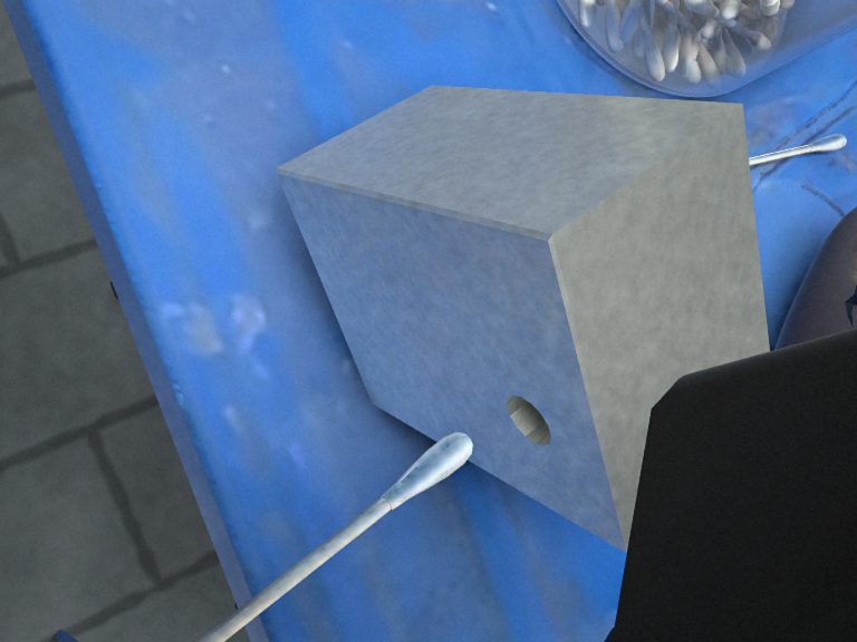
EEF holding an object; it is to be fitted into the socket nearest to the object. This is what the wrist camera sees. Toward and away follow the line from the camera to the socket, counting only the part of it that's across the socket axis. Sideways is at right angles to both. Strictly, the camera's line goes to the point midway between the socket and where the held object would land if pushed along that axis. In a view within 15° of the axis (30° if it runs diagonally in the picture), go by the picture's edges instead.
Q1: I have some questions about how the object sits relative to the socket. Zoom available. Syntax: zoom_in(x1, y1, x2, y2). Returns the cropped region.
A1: zoom_in(270, 250, 630, 610)
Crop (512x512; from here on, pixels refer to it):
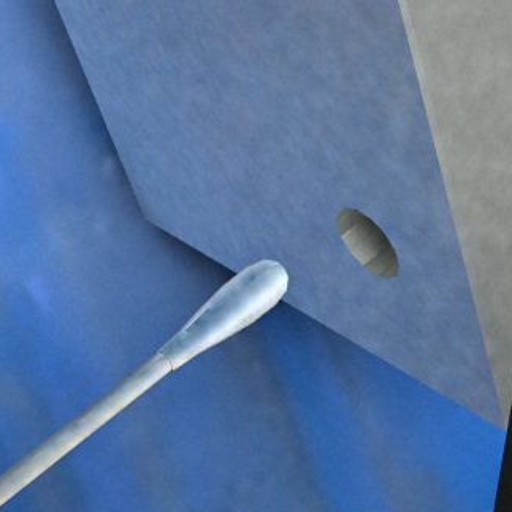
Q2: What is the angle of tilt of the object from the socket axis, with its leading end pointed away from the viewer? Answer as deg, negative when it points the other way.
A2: +3.2
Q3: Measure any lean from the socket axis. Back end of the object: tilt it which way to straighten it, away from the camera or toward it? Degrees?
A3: Away from the camera, 3.2°
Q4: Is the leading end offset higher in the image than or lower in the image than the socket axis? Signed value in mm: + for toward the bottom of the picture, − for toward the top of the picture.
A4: -3
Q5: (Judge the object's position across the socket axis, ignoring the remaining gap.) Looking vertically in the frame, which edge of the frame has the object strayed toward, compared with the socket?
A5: The top edge
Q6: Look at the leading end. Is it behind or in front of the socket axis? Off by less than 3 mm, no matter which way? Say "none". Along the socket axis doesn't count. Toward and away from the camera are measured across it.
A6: in front
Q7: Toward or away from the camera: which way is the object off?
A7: Toward the camera
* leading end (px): [281, 269]
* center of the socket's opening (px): [366, 243]
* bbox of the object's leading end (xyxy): [267, 252, 295, 286]
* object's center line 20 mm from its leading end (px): [122, 395]
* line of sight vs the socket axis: 63.9 deg
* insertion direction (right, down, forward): [0.75, -0.51, 0.42]
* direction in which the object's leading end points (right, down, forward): [0.73, -0.49, 0.47]
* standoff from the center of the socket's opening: 11 mm
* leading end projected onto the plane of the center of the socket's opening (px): [363, 204]
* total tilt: 3.2 deg
